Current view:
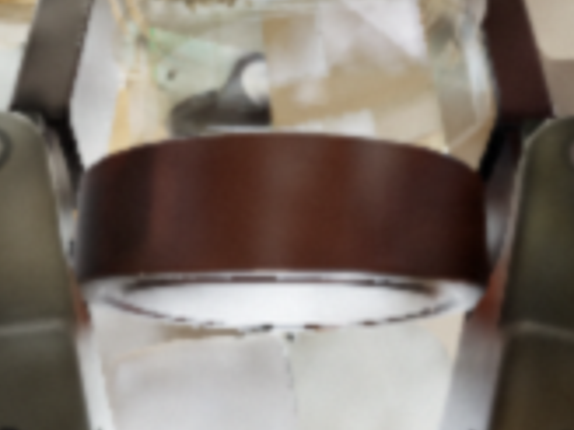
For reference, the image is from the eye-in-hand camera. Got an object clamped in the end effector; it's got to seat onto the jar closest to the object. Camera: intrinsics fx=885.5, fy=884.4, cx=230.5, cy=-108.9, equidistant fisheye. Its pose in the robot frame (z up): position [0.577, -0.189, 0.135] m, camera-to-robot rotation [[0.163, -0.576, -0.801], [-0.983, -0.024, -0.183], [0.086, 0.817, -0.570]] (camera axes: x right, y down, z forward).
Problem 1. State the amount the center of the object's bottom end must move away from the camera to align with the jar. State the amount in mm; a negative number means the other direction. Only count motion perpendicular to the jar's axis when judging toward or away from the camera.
-6
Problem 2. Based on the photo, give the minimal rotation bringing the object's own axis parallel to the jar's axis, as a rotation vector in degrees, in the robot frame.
[7, 1, 0]
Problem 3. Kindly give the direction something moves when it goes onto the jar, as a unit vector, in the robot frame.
[0.00, 0.00, -1.00]
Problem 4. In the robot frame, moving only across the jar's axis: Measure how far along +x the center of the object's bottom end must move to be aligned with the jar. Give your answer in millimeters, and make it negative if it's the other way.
7
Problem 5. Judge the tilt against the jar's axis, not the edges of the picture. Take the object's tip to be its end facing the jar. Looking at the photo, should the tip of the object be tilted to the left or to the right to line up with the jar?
To the left.
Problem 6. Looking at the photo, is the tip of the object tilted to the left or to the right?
To the right.
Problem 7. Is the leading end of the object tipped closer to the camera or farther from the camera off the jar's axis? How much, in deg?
1° farther
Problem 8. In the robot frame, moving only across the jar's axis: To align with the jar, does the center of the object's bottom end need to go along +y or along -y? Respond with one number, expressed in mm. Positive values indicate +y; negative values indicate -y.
-2
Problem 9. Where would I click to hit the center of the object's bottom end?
(281, 195)
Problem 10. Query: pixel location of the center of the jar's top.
(314, 142)
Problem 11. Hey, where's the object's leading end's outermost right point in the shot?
(482, 189)
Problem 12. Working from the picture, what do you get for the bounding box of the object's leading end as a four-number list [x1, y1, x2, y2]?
[80, 128, 482, 238]
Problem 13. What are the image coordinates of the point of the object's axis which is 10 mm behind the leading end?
(279, 286)
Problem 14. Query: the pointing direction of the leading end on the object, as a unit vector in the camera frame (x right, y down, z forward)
[0.04, -0.82, 0.57]
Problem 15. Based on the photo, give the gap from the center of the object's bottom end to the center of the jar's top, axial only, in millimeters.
4
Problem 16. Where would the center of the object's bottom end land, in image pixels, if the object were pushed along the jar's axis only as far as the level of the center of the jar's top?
(277, 163)
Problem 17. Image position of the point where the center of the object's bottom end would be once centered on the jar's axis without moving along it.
(318, 176)
